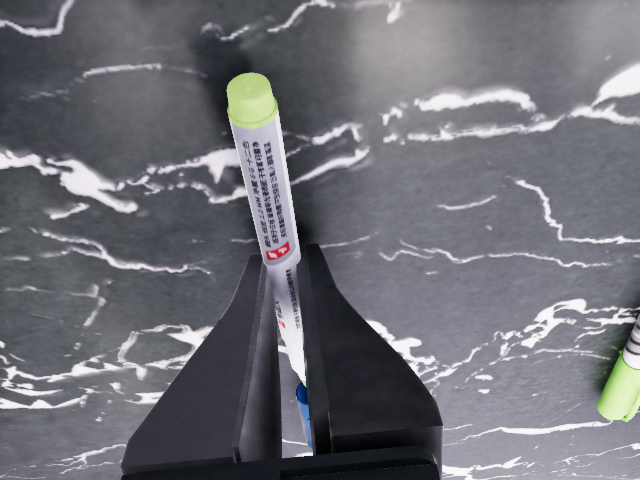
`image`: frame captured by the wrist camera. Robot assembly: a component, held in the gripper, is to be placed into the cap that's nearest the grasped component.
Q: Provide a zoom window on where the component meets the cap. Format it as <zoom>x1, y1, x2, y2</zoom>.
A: <zoom>260, 330, 380, 450</zoom>
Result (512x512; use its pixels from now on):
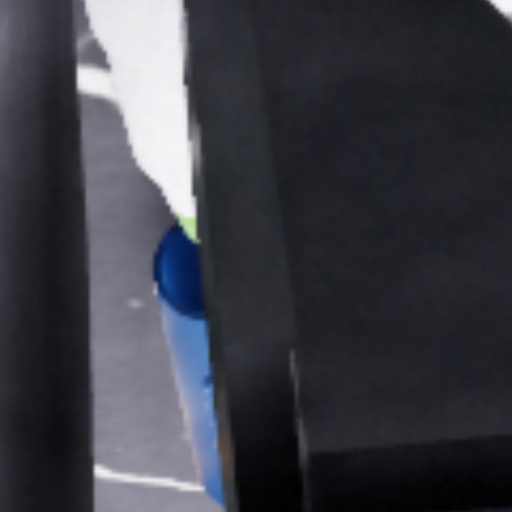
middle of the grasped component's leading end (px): (201, 237)
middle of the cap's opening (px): (215, 263)
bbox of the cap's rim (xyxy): [160, 215, 268, 313]
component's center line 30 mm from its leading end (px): (165, 56)
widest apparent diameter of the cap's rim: 109 px
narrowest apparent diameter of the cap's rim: 98 px
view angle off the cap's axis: 28°
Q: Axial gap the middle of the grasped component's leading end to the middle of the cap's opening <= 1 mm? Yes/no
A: no
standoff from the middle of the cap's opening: 10 mm
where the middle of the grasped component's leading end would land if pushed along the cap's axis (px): (214, 291)
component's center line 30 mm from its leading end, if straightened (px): (158, 49)
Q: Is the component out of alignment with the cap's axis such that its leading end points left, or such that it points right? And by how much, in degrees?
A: left, 1°
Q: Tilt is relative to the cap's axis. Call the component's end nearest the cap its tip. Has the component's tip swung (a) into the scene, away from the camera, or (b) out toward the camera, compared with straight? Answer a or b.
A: a
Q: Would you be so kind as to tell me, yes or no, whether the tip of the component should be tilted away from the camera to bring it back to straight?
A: No
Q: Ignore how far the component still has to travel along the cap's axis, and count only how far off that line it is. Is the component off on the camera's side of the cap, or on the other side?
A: the camera's side
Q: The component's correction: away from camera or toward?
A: Away from the camera.
